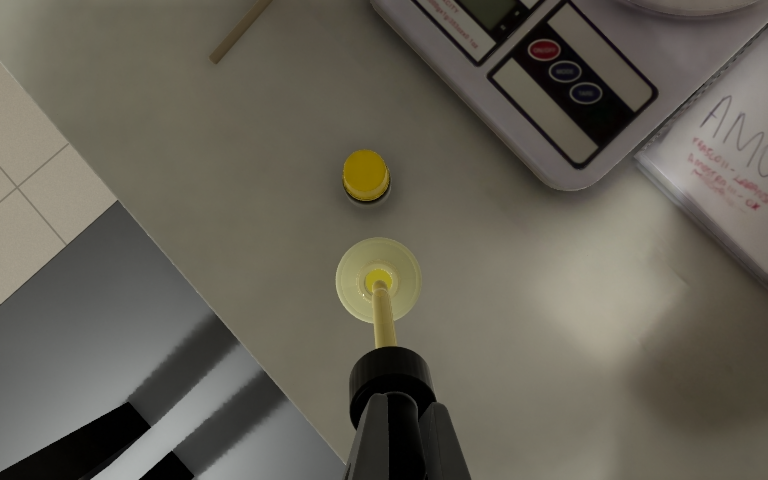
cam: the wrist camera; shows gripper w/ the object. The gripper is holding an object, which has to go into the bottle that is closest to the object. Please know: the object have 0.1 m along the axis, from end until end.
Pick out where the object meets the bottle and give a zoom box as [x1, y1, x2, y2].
[330, 250, 430, 350]
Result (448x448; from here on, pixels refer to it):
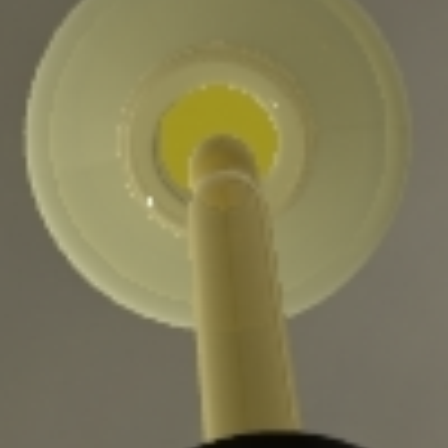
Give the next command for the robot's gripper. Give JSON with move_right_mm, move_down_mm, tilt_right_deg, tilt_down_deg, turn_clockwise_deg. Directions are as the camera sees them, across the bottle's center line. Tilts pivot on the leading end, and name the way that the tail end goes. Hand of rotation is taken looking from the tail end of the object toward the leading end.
{"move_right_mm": -0.5, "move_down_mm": -0.2, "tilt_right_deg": -3, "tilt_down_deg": -24, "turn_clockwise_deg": 0}
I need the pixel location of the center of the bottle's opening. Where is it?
[216, 147]
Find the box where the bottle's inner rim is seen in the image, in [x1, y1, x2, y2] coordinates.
[155, 86, 277, 208]
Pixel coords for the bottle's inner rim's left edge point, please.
[155, 147]
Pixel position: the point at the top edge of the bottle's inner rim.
[216, 85]
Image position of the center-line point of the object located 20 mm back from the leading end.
[234, 268]
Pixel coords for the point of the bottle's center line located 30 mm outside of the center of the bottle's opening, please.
[213, 162]
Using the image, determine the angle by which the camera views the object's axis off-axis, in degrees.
26.2 degrees
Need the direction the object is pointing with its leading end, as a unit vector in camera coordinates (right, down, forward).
[-0.06, -0.36, 0.93]
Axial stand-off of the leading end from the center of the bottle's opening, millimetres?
Unclear from nearly end-on: probably 0 to 19 mm. A side view would settle it.
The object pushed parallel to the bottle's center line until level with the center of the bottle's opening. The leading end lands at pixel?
[222, 149]
